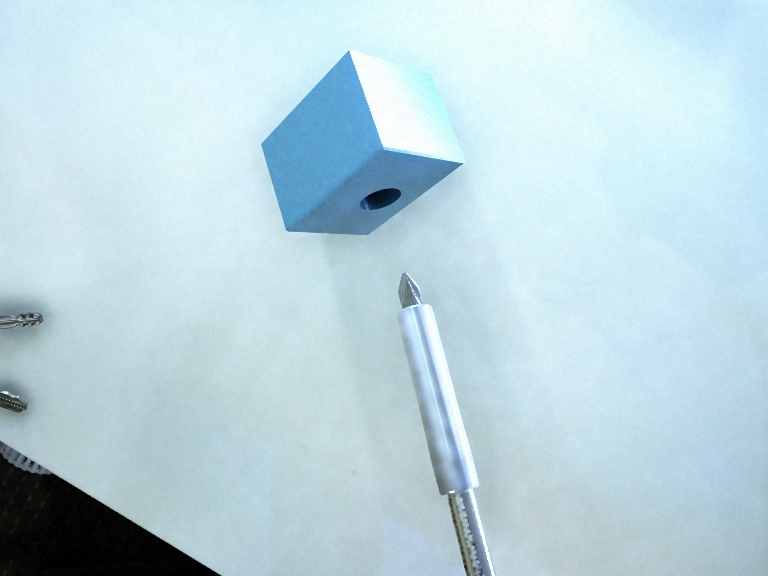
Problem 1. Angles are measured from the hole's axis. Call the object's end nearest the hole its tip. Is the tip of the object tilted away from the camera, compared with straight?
Yes

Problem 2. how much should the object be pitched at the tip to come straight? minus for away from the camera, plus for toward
+2°

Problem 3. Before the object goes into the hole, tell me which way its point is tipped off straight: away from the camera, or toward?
Away

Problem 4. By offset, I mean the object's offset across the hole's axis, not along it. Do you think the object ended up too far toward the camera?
No

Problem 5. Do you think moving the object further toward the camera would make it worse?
No

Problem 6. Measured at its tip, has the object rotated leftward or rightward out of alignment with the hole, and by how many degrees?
Rightward, 4°

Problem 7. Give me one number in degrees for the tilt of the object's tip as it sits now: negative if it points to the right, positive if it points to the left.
-4°
